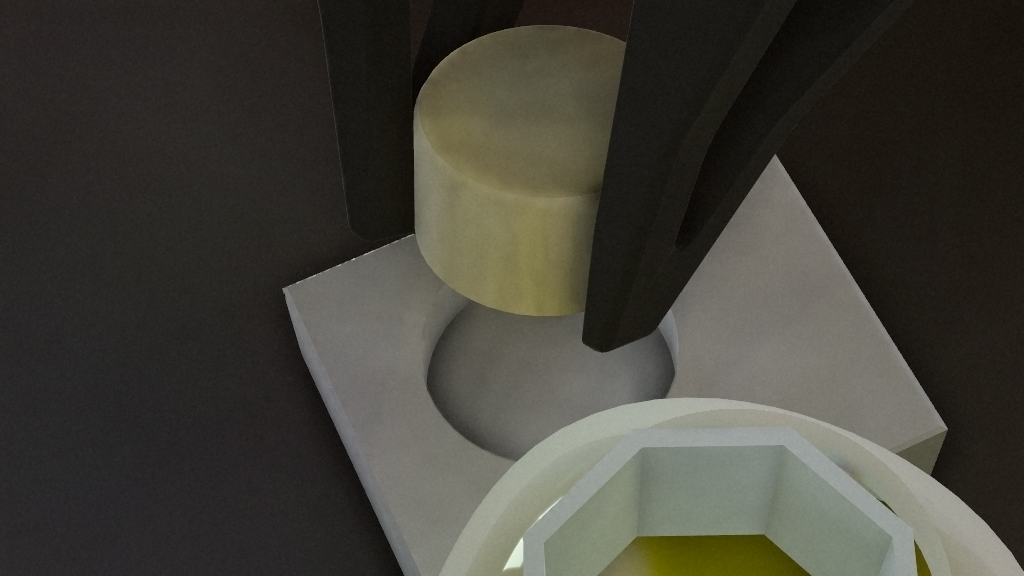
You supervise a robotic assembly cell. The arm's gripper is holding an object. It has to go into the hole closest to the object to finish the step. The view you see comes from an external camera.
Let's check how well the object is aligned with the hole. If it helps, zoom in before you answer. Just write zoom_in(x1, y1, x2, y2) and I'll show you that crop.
zoom_in(250, 6, 820, 576)
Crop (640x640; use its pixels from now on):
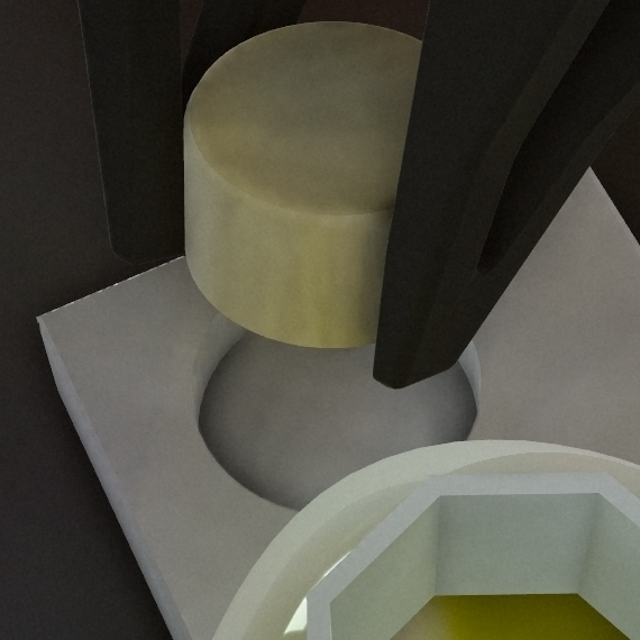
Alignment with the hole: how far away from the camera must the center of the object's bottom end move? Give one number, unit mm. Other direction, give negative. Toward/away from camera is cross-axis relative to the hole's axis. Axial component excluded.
-0.3
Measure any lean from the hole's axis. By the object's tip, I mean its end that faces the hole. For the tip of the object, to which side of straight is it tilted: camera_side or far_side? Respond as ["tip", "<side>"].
["tip", "camera_side"]
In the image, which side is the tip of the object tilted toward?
Left
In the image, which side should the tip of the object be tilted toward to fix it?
Right
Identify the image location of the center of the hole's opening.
[335, 382]
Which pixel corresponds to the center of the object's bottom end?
[329, 242]
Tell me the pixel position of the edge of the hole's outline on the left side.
[190, 388]
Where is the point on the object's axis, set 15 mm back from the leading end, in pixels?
[333, 149]
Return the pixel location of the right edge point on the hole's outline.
[481, 375]
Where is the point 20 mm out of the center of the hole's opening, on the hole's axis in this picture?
[332, 310]
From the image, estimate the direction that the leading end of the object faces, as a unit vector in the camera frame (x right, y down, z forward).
[-0.02, 0.68, 0.73]
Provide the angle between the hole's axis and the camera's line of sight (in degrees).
26°
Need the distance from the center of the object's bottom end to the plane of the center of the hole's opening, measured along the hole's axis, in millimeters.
36.4 mm
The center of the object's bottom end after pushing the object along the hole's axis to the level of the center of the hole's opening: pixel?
[335, 380]
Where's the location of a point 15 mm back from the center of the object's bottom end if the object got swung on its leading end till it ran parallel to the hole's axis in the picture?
[326, 176]
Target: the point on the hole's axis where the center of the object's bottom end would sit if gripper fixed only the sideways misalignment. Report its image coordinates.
[329, 245]
